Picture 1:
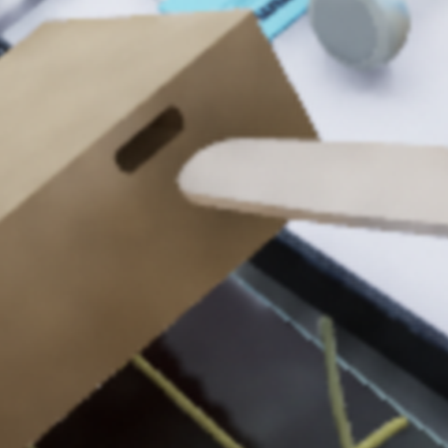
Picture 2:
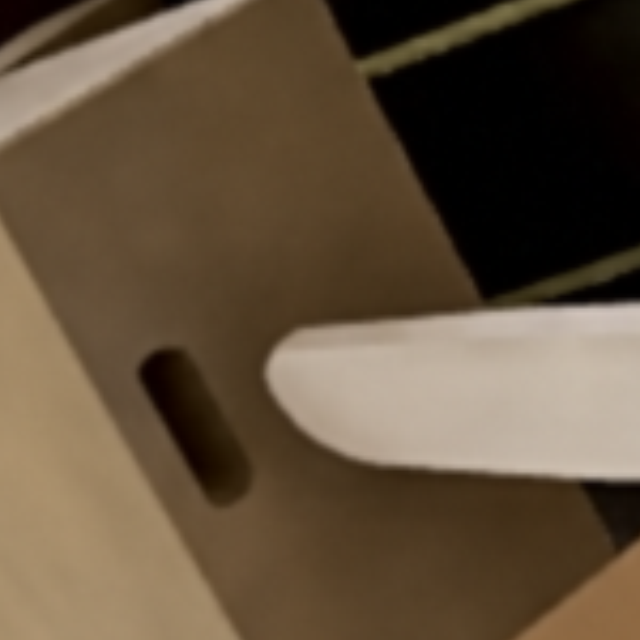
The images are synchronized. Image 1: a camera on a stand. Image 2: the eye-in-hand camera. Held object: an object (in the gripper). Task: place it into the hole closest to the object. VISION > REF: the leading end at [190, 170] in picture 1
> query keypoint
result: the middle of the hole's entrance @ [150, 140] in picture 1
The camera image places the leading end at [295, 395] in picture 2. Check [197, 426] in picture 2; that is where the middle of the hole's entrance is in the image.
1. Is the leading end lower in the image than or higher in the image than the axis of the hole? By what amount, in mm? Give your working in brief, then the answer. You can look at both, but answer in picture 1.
Leading end at [190, 170], hole at [150, 140]
Gap along the axis ≈ 5.7 mm
Pushed straight in, it lands at [162, 165]
Its miss has a component of 23.4 px down in the image
Scale that way ≈ 8.51 px/mm
Offset = 23.4 / 8.51 = 2.7 mm
Answer: 2.7 mm lower
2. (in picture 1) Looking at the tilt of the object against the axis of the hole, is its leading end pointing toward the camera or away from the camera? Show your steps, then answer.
Leading end at [190, 170]
30 mm back along its center line: [381, 185]
If it were straight, that would be at [386, 201]
The difference has a component of 8.0 px toward the camera
At about 8.89 px/mm, that's 8.0 / 8.89 = 0.9 mm
Its tail end leans asin(0.9 / 30) = 2° that way, so its leading end points away from the camera
Answer: Away
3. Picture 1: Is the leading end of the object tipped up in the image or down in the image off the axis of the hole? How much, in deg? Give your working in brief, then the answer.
Leading end at [190, 170]
30 mm back along its center line: [381, 185]
If it were straight, that would be at [386, 201]
The difference has a component of 15.4 px up in the image
At about 11.22 px/mm, that's 15.4 / 11.22 = 1.4 mm
Its tail end leans asin(1.4 / 30) = 3° that way, so its leading end points down in the image
Answer: 3° down
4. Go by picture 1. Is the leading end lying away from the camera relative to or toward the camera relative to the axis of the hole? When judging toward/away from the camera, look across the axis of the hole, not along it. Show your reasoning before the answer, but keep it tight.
Picture 1: leading end at [190, 170], hole at [150, 140]
Picture 2: leading end at [295, 395], hole at [197, 426]
Let g be the gap along the axis, d the offset away from picture 1's camera, and s the offset downward in picture 1
s ≈ 2.8 mm
In picture 1 it looks 5.0 mm out along the axis: 0.54 g + 0.84 d - 0.01 s = 5.0
In picture 2 it looks -1.6 mm across the axis (down is positive): -0.97 d + 0.24 s = -1.6
Solving: g = 5.7 mm, d = 2.3 mm
Answer: Away
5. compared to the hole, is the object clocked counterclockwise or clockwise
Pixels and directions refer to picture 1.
counterclockwise
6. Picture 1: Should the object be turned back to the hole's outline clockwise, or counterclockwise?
clockwise
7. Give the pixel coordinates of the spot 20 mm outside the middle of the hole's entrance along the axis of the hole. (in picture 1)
[259, 153]
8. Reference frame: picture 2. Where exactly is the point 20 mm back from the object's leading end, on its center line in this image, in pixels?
[484, 392]
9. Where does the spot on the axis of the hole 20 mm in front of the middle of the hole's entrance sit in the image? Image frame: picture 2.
[383, 421]
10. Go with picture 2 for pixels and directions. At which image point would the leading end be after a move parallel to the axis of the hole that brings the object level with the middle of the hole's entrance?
[246, 397]
